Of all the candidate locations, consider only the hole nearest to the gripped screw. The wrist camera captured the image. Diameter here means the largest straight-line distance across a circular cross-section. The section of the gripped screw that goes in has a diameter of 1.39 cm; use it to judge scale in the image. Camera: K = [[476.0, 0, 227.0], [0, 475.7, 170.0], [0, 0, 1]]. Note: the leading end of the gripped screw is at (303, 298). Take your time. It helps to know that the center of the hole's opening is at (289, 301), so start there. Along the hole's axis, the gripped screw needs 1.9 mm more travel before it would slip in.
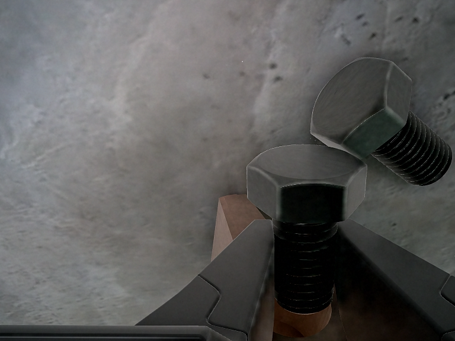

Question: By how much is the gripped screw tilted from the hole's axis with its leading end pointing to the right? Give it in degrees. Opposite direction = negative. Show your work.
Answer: Leading end at (303, 298)
30 mm back along its center line: (307, 177)
If it were straight, that would be at (334, 197)
The difference has a component of 32.0 px to the left
At about 5.11 px/mm, that's 32.0 / 5.11 = 6.3 mm
Its tail end leans asin(6.3 / 30) = 12° that way, so its leading end points to the right
=> +12
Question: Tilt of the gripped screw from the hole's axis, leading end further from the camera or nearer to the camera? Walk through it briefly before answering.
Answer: If it were straight, the gripped screw would be seen about 42° from end-on
It's seen about 53° from end-on
Its tail end leans 53 - 42 = 11° further from the camera, so its leading end points nearer to the camera
=> Nearer
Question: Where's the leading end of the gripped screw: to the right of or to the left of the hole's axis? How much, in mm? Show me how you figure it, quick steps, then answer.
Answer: Leading end at (303, 298), hole at (289, 301)
Gap along the axis ≈ 1.9 mm
Pushed straight in, it lands at (301, 303)
Its miss has a component of 11.9 px to the right
Scale that way ≈ 4.41 px/mm
Offset = 11.9 / 4.41 = 2.7 mm
=> Right, 2.7 mm
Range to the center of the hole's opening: 11.6 cm
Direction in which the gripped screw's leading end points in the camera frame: [0.03, 0.93, 0.37]
